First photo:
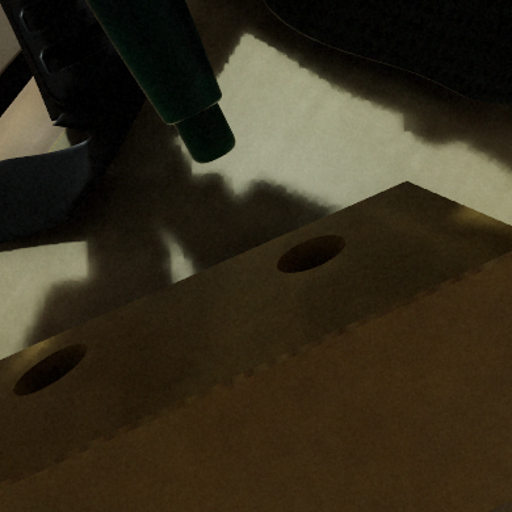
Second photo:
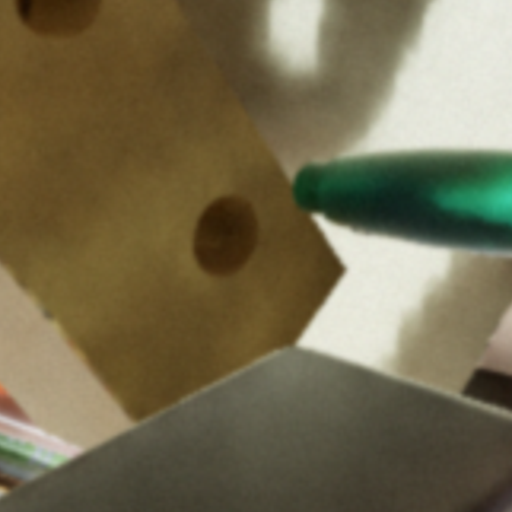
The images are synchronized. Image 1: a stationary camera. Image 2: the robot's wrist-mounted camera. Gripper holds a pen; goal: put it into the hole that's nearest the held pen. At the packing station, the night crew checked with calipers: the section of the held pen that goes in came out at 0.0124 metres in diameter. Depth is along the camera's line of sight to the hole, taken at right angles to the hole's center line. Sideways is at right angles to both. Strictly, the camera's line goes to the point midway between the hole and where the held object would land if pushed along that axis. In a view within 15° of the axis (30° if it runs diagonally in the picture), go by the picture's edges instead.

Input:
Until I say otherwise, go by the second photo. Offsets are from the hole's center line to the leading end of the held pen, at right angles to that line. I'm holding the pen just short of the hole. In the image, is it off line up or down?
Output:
up
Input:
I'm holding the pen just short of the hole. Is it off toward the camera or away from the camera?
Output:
It's off toward the camera.
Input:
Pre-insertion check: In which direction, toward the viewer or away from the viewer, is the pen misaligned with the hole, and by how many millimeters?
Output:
Toward the viewer, 3.3 mm
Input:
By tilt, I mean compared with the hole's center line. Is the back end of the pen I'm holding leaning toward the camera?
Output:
Yes.
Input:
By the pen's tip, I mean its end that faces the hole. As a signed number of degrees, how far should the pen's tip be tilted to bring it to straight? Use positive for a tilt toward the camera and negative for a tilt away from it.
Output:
+3°
